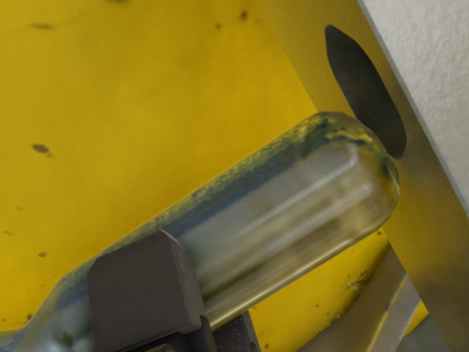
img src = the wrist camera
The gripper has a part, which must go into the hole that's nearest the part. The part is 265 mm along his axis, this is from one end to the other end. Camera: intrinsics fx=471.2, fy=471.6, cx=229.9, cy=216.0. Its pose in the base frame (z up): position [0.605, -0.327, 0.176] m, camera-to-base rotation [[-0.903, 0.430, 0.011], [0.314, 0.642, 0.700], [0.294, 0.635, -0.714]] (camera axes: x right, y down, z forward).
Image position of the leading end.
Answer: x=378, y=151

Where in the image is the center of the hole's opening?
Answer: x=363, y=94

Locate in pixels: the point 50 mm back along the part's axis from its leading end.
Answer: x=179, y=277

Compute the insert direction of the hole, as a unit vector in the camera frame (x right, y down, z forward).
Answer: [0.86, -0.51, -0.10]

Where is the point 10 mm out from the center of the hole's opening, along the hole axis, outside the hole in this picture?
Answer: x=318, y=121

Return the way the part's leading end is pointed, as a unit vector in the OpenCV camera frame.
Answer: [0.84, -0.54, -0.09]

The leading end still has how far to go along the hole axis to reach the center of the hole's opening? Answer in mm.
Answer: 1.5 mm

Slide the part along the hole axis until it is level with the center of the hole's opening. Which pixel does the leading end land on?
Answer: x=385, y=147

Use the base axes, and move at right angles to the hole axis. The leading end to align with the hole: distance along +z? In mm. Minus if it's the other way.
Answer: -3.3

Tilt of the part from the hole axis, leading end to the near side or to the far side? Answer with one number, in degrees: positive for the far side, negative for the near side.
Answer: 1

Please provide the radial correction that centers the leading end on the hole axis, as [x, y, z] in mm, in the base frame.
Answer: [1.6, -12.4, -3.3]

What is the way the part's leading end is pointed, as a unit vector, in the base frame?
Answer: [-0.99, -0.14, -0.03]

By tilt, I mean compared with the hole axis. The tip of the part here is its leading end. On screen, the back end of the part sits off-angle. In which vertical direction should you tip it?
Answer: Up

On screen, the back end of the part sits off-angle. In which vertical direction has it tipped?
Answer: Down

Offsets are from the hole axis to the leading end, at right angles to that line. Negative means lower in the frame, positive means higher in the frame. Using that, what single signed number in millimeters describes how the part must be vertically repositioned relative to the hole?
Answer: +11.4 mm

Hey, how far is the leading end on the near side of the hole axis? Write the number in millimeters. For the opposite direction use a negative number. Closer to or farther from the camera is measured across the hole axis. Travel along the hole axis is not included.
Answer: -6.1

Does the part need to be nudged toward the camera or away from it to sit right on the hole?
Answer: Toward it

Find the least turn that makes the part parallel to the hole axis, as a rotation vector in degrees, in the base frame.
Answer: [0, 2, -1]
